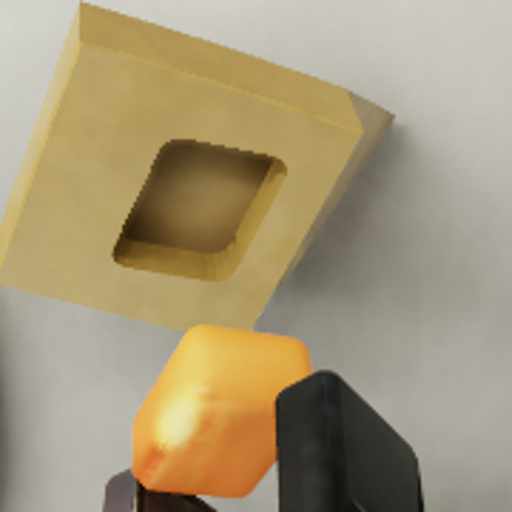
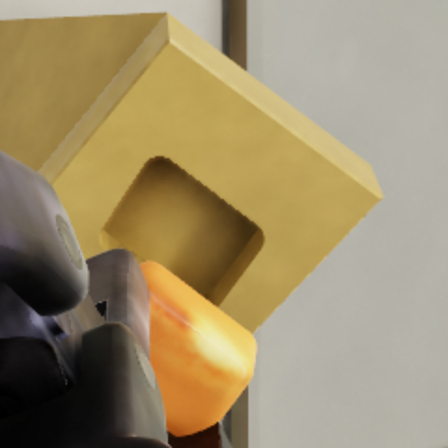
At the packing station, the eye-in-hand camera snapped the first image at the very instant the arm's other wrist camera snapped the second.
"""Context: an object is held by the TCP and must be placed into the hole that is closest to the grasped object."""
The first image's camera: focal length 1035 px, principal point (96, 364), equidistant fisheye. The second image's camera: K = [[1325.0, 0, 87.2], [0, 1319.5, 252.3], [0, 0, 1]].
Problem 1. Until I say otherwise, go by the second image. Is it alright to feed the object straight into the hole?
Not yet. Tilt the object's tail end 4 degrees right, pivoting on its leading end. Shift the object 0.20 cm right. Then push it straight in.
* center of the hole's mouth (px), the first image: (197, 213)
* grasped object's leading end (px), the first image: (215, 376)
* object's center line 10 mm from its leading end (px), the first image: (222, 438)
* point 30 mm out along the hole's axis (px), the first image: (216, 349)
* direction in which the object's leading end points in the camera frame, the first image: [-0.01, -0.75, 0.67]
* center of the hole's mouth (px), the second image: (182, 238)
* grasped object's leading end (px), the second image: (175, 332)
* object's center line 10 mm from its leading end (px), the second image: (172, 367)
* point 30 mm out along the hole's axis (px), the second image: (189, 328)
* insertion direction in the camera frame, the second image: [0.03, -0.45, 0.89]
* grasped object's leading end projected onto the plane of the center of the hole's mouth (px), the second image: (169, 232)
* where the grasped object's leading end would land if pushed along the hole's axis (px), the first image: (195, 226)
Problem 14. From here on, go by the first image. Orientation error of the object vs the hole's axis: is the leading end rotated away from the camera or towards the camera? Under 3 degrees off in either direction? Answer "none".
towards
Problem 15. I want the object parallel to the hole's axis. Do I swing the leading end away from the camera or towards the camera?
away
